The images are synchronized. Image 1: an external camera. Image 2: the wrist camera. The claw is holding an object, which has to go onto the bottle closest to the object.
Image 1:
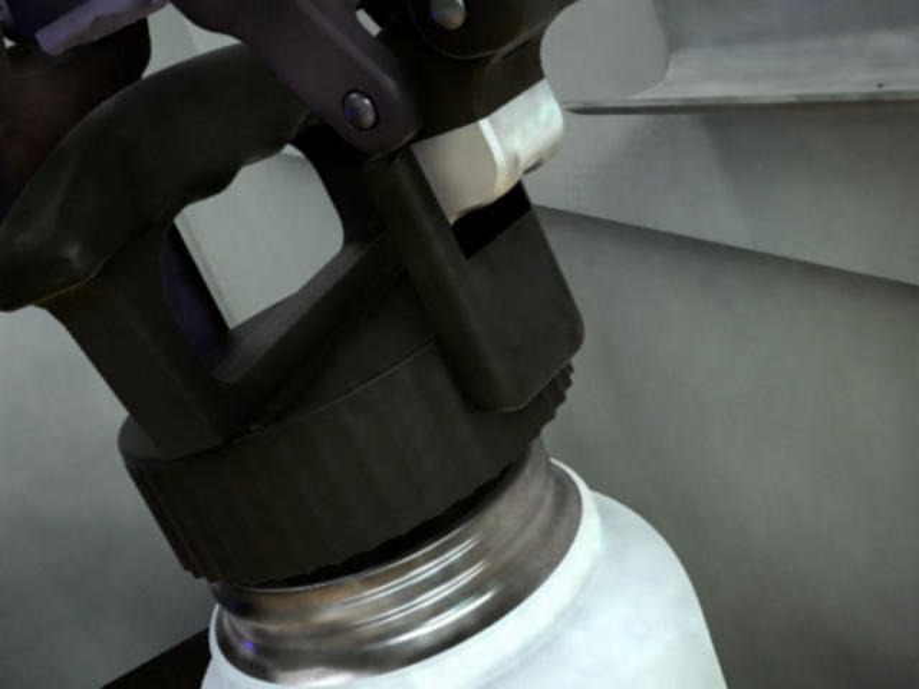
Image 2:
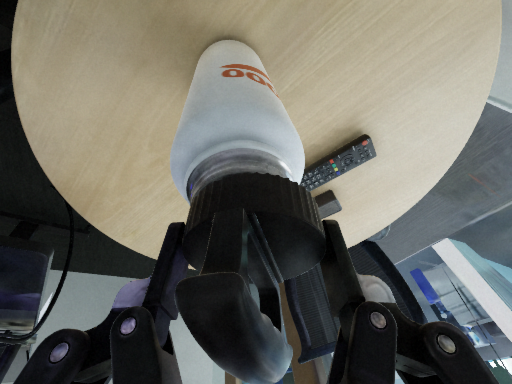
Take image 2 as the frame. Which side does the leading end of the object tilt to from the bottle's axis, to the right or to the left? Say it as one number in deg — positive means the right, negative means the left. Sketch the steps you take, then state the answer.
Leading end at (254, 220)
50 mm back along its center line: (255, 326)
If it were straight, that would be at (268, 324)
The difference has a component of 13.1 px to the left
At about 2.64 px/mm, that's 13.1 / 2.64 = 5.0 mm
Its rear end leans asin(5.0 / 50) = 6° that way, so its leading end points to the right
Final answer: 6
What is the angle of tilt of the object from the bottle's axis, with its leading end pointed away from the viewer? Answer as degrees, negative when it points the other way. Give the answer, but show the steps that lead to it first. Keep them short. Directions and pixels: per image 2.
If it were straight, the object would be seen about 52° from end-on
It's seen about 53° from end-on
Its rear end leans 53 - 52 = 1° away from the viewer, so its leading end points toward the viewer
Final answer: -1
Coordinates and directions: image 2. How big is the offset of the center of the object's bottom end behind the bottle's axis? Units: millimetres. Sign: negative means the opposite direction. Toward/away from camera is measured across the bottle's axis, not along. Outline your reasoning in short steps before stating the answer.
Image 2: leading end at (254, 220), bottle at (243, 212)
Image 1: leading end at (375, 450), bottle at (364, 480)
Let g be the gap along the axis, d the offset away from image 2's camera, and s the offset to the right in image 2
s ≈ 5.3 mm
In image 2 it looks 4.8 mm out along the axis: 0.76 g + 0.65 d - 0.02 s = 4.8
In image 1 it looks 3.7 mm out along the axis: 0.91 g - 0.29 d - 0.3 s = 3.7
Solving: g = 6.0 mm, d = 0.5 mm
Final answer: 0.5
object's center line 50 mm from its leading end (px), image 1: (225, 168)
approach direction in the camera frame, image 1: [0.33, 0.87, 0.36]
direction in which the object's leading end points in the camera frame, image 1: [0.42, 0.86, 0.31]
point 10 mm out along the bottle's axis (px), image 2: (244, 226)
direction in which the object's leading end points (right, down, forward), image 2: [-0.02, -0.71, 0.70]
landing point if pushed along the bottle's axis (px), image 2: (253, 211)
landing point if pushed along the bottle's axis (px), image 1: (388, 482)
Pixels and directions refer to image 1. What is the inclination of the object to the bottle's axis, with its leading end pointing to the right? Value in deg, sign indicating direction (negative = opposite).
5
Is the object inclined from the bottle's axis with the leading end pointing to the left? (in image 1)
no
